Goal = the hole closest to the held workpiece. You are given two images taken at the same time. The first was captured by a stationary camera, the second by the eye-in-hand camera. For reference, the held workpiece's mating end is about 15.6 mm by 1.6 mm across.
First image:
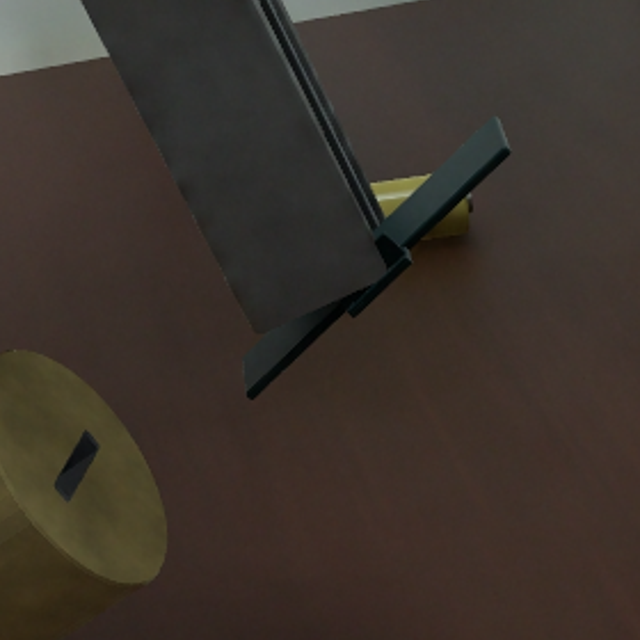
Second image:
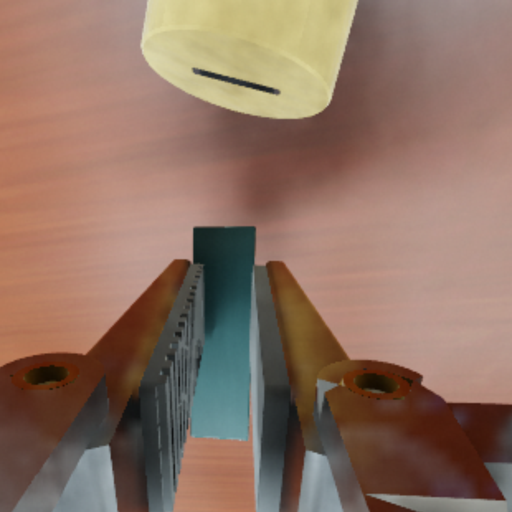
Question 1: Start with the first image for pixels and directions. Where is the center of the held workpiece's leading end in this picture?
(246, 379)
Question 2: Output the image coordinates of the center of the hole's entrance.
(77, 465)
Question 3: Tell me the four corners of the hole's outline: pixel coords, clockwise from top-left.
(84, 433), (98, 448), (69, 498), (55, 482)
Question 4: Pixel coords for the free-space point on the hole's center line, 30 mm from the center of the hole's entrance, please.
(224, 364)
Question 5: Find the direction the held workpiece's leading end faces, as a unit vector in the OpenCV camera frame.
[-0.70, 0.68, 0.23]
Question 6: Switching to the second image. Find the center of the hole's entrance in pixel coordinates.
(236, 81)
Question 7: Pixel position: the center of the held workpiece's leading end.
(224, 226)
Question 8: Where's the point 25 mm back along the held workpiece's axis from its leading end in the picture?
(221, 329)
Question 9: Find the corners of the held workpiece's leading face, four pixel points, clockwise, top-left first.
(192, 226), (255, 225), (256, 227), (194, 227)
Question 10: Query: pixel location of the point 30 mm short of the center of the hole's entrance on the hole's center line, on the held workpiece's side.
(205, 224)
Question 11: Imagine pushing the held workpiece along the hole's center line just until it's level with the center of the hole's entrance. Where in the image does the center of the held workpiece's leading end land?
(254, 94)
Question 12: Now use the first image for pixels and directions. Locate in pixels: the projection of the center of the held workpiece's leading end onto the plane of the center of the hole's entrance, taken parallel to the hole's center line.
(103, 476)
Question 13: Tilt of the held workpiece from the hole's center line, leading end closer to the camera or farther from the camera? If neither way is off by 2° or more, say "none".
closer
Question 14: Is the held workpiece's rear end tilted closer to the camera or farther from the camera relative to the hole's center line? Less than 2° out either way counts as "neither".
farther
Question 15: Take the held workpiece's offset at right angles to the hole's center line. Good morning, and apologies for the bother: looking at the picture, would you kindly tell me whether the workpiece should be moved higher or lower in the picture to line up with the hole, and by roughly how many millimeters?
Higher, by 3.6 mm
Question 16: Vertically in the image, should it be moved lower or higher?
Higher
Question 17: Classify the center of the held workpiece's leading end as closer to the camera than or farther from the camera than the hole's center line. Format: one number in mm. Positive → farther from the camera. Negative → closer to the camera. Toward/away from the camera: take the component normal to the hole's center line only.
5.2
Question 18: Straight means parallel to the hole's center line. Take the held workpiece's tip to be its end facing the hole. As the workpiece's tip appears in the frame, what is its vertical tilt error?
Tip tilted down
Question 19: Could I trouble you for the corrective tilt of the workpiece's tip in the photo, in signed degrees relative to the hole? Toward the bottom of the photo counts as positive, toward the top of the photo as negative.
-9°
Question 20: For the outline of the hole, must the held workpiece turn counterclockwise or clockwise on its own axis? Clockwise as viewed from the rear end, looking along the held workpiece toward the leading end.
clockwise
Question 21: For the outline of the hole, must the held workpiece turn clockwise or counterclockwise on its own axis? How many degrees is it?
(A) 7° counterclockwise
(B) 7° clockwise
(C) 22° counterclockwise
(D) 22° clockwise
B
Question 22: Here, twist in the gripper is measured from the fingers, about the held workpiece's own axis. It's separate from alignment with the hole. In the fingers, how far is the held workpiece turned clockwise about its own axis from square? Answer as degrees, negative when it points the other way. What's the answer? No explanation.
-8
